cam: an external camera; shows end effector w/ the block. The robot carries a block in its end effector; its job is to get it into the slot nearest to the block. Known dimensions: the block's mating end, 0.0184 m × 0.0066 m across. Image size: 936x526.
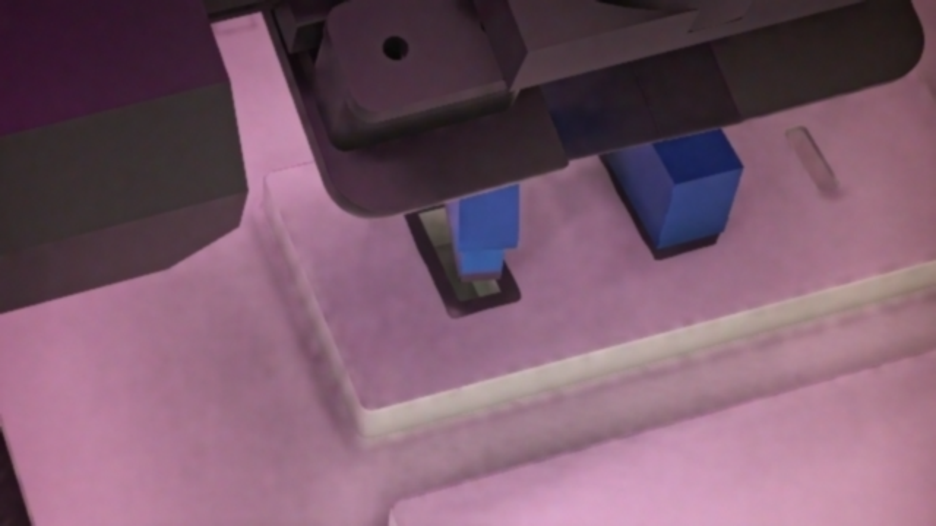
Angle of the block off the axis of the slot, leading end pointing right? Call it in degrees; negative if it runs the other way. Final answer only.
0
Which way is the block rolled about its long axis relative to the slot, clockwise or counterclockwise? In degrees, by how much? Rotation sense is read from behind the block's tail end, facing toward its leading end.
clockwise, 12°
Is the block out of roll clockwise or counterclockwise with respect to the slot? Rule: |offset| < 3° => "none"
clockwise
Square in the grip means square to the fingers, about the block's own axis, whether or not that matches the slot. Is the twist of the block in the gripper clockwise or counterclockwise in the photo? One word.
clockwise
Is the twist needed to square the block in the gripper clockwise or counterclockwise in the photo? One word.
counterclockwise
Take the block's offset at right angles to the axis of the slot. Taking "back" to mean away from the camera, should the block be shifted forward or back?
forward
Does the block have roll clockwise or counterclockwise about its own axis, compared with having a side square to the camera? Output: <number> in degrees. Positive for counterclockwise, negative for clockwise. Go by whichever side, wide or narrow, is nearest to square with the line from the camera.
15
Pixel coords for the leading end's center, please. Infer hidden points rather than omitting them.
x=470, y=235
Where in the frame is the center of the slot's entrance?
x=459, y=250
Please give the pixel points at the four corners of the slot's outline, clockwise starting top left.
x=416, y=210, x=459, y=200, x=503, y=291, x=459, y=302
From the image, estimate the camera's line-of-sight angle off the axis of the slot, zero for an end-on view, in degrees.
39°
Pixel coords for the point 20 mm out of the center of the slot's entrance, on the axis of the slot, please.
x=471, y=169
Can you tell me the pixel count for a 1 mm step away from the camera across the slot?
4.9
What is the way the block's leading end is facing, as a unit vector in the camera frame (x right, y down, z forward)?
[-0.09, 0.61, 0.79]
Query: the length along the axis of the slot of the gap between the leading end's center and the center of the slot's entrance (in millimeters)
1.5 mm
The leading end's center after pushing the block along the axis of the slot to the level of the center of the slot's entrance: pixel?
x=469, y=241
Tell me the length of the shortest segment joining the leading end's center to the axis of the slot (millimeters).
2.7 mm
